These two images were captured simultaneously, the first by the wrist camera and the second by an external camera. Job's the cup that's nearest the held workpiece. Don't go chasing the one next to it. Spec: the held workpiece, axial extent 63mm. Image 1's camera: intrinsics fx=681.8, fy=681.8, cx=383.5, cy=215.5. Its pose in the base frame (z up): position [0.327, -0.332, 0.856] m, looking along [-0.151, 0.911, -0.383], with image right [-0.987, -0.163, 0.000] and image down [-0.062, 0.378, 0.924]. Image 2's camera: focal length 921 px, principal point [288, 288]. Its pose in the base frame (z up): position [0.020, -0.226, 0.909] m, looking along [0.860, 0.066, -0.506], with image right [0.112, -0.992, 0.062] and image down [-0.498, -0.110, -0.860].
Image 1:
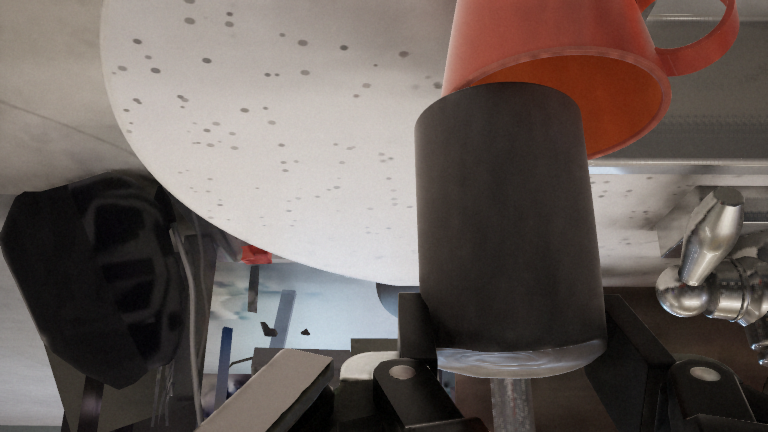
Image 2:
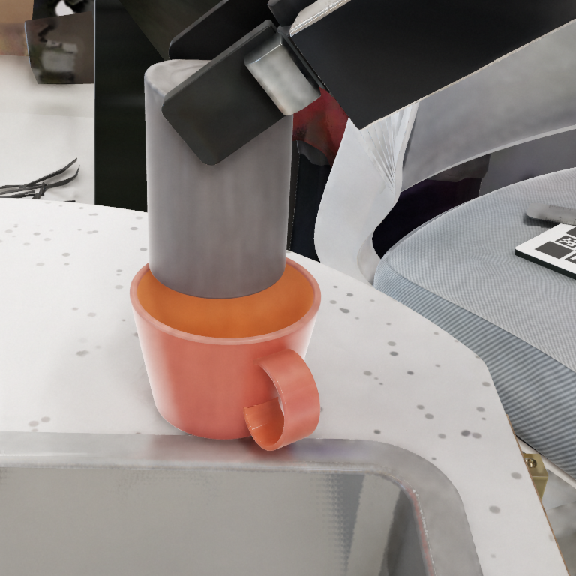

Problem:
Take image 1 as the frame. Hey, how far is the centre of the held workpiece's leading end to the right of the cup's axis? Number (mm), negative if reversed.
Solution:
-14.1
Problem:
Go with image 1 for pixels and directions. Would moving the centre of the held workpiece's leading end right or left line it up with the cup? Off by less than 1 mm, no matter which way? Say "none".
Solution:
Right
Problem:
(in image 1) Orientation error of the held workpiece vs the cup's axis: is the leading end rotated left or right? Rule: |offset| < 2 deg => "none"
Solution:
none
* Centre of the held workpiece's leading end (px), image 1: [496, 125]
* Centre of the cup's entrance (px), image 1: [551, 118]
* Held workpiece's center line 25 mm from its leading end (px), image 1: [503, 214]
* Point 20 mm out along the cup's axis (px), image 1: [558, 188]
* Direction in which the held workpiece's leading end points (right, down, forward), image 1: [-0.01, -0.93, 0.38]
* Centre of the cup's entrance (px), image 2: [226, 288]
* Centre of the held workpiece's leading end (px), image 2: [217, 264]
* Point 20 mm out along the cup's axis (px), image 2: [228, 229]
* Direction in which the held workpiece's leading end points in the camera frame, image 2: [-0.05, 0.85, 0.52]
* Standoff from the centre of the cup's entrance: 0.5 mm
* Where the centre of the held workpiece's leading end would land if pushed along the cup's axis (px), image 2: [217, 265]
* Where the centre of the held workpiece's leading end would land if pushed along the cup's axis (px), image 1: [496, 124]
